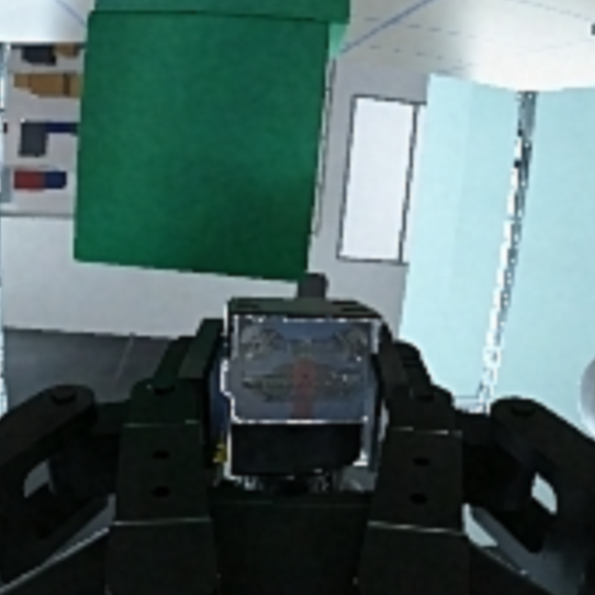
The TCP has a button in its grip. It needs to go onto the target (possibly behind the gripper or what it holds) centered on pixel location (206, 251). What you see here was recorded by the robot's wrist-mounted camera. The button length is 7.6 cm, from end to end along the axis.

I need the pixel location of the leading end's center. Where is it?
[300, 305]
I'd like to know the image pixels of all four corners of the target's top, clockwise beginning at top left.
[70, 262], [137, 229], [309, 244], [307, 284]
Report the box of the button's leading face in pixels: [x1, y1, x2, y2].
[224, 296, 388, 315]
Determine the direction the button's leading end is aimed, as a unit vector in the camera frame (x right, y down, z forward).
[0.04, -0.99, -0.12]
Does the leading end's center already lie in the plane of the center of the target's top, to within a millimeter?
No
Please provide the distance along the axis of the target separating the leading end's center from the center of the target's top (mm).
10.6 mm
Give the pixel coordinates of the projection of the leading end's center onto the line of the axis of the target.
[203, 295]
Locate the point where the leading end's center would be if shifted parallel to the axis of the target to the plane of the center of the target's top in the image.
[304, 260]
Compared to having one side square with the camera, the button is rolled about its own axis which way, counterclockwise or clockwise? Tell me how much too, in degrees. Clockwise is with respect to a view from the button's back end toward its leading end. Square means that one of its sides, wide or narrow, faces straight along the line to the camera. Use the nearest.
Clockwise, 8 degrees
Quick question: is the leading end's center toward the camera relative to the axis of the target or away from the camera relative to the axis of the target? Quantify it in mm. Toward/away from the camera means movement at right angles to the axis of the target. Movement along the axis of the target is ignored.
Hard to tell from this view: somewhere between 12.0 mm toward and 5.0 mm away. I'd look again from closer, or from another side.
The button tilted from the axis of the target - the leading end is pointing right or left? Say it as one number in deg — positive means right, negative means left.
-3
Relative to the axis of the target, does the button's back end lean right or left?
Right
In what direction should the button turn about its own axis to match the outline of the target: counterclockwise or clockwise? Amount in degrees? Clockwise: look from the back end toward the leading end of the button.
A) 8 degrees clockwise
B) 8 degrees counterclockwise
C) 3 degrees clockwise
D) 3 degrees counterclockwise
B
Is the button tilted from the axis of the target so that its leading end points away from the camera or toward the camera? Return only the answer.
Away
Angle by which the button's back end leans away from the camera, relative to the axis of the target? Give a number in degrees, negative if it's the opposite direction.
-7
